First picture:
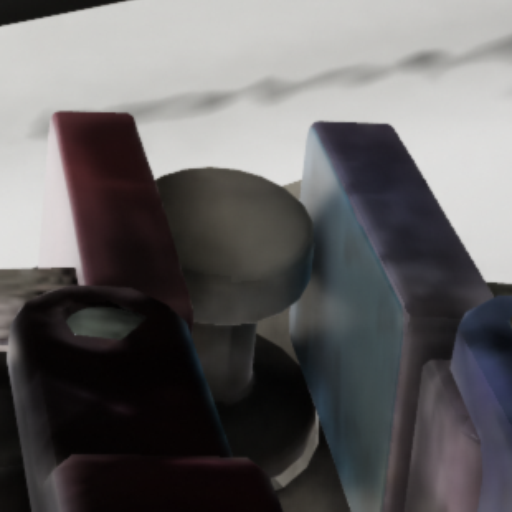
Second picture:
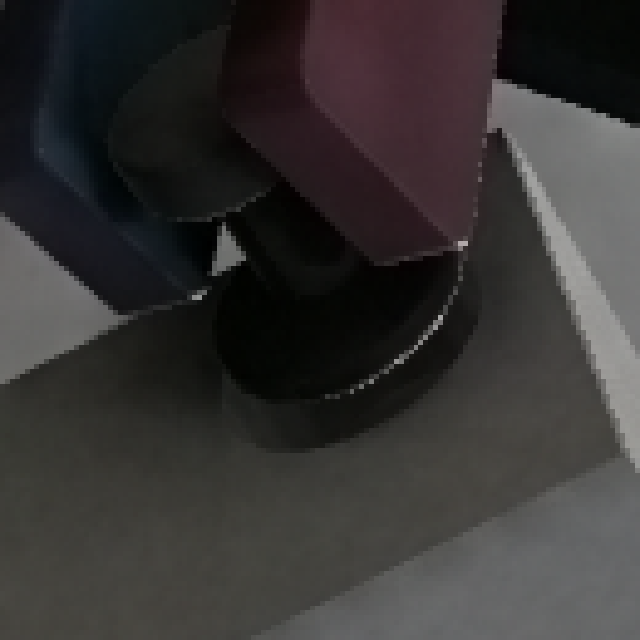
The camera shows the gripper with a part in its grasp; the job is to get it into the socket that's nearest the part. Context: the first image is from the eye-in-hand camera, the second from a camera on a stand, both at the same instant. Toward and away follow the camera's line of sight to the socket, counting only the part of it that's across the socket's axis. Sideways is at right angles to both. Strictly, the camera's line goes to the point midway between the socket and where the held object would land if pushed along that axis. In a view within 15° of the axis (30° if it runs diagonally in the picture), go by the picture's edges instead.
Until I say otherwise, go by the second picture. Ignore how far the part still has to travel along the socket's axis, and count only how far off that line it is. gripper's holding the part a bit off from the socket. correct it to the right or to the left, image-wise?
to the left
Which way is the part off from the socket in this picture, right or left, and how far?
Right, 1.1 mm
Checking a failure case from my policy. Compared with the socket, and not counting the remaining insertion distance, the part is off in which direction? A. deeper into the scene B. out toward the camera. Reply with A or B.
A
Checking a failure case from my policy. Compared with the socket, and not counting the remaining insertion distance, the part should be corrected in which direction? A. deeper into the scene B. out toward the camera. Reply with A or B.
B
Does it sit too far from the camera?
Yes.
